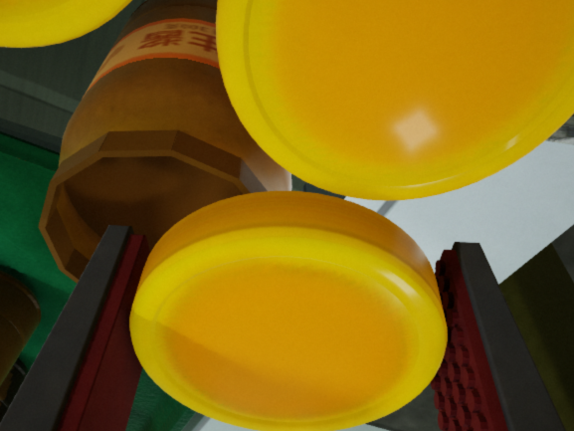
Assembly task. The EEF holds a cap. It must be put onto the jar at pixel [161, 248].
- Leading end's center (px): (286, 311)
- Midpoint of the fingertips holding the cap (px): (288, 265)
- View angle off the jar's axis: 47°

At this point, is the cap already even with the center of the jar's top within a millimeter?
No
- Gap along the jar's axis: 13.2 mm
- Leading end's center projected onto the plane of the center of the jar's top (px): (286, 263)
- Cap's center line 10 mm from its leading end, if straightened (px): (285, 354)

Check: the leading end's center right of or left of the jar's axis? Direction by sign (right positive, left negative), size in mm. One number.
+27.8

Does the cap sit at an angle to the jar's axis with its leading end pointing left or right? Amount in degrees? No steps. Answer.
Right, 2°

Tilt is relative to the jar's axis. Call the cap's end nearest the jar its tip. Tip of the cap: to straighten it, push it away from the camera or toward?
Toward
